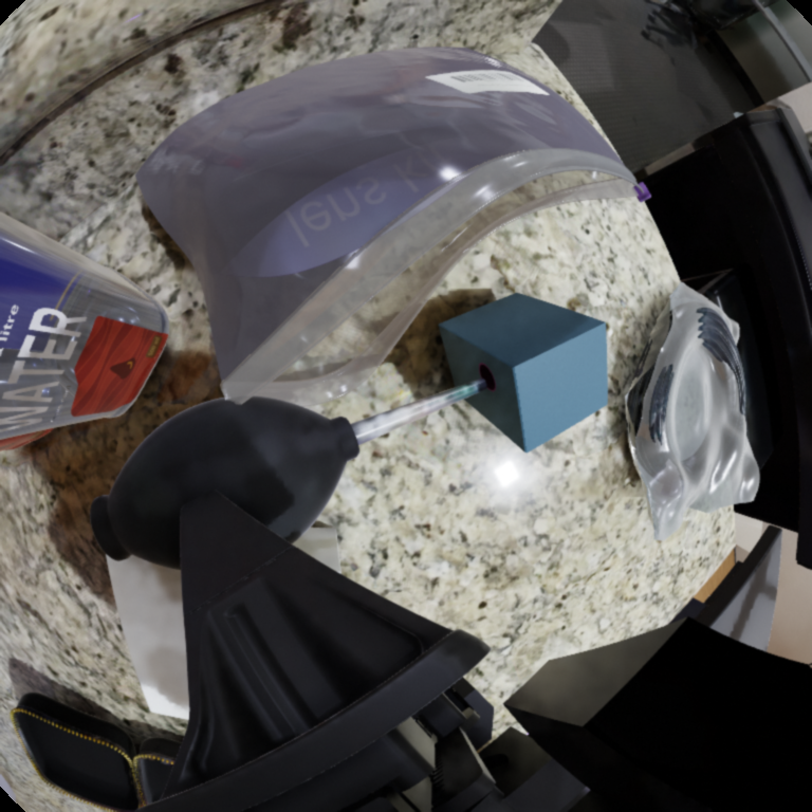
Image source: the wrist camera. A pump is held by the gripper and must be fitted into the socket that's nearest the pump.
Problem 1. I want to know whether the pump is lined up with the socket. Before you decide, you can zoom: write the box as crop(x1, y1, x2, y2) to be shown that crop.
crop(400, 330, 510, 440)
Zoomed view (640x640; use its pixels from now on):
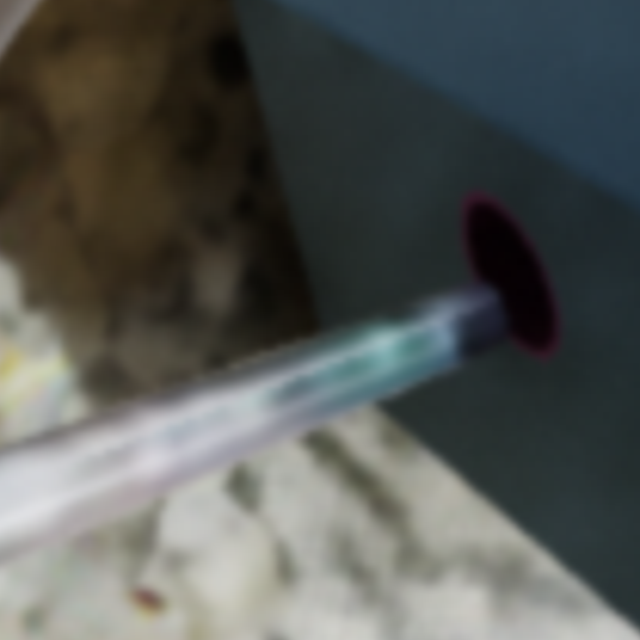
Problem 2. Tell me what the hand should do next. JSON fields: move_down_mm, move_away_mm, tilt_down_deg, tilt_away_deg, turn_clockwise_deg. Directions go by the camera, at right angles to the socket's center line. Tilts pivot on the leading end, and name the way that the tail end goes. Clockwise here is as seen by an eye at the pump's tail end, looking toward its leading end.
{"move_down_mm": -1.6, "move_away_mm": -1.8, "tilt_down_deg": 3, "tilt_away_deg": 10, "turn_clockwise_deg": 0}
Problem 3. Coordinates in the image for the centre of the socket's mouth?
(509, 276)
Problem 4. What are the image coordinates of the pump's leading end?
(499, 309)
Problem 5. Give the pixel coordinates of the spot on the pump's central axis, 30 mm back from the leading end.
(102, 467)
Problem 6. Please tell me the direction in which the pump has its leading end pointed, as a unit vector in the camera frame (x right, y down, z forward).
[0.88, -0.34, 0.32]
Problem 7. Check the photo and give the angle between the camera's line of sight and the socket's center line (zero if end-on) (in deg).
68°
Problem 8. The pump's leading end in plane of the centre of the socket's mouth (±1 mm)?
Yes
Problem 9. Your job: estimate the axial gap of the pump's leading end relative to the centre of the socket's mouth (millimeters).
0.9 mm
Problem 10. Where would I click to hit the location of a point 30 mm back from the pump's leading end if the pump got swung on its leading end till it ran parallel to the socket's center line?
(95, 503)
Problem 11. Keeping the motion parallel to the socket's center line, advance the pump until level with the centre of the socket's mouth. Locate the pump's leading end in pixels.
(511, 303)
